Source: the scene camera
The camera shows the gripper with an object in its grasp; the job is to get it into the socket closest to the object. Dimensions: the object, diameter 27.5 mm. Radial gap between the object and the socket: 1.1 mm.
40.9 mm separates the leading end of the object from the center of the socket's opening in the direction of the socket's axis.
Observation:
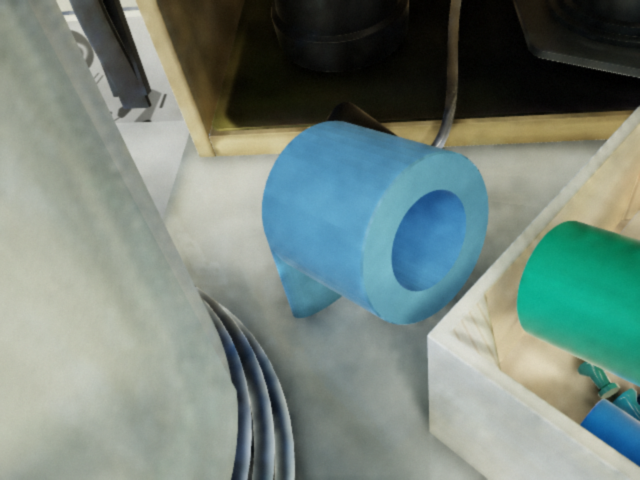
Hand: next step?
Move the object 3 mm down in the image and 6 mm farther from the camera. Then slide it straight in.
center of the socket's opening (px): [430, 241]
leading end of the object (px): [553, 278]
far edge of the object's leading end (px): [579, 289]
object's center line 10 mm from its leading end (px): [594, 294]
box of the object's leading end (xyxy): [515, 219, 588, 335]
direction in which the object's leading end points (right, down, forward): [-0.61, -0.29, 0.73]
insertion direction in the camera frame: [-0.61, -0.31, 0.73]
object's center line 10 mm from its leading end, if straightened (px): [594, 295]
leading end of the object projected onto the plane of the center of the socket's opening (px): [421, 225]
